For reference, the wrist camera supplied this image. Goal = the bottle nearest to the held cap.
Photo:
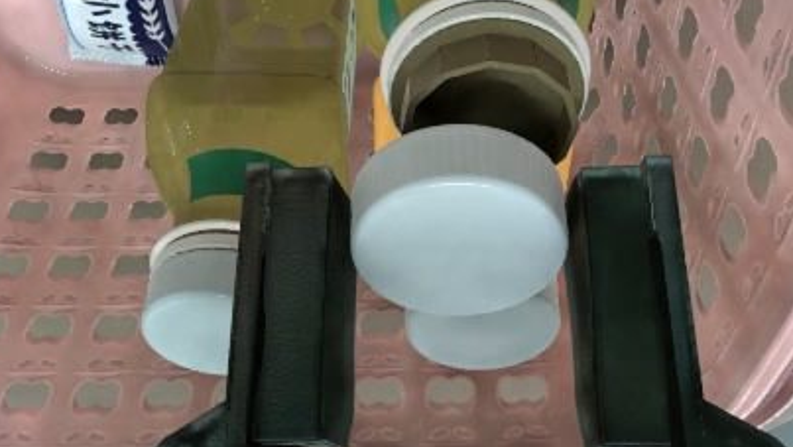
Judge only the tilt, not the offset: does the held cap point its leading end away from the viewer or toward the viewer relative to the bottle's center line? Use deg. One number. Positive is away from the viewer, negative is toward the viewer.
1

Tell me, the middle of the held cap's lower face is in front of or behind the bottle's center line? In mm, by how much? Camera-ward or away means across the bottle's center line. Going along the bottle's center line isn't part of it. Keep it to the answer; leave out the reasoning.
6.6 mm behind

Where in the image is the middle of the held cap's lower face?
(457, 202)

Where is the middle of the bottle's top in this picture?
(490, 132)

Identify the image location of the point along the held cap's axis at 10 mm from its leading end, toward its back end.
(458, 244)

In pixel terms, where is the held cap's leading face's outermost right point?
(563, 195)

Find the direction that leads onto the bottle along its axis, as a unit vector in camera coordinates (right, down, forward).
[0.00, -0.74, 0.67]

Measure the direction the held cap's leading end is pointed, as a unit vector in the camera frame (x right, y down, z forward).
[0.01, -0.73, 0.68]

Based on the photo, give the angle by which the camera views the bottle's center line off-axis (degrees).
43

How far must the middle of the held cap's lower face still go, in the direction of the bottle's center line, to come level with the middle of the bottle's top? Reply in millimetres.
11.1 mm

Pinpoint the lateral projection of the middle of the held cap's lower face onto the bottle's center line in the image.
(494, 174)

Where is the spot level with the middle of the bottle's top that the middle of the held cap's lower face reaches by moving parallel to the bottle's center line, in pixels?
(455, 160)

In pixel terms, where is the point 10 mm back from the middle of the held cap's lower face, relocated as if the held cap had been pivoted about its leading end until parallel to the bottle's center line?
(459, 244)
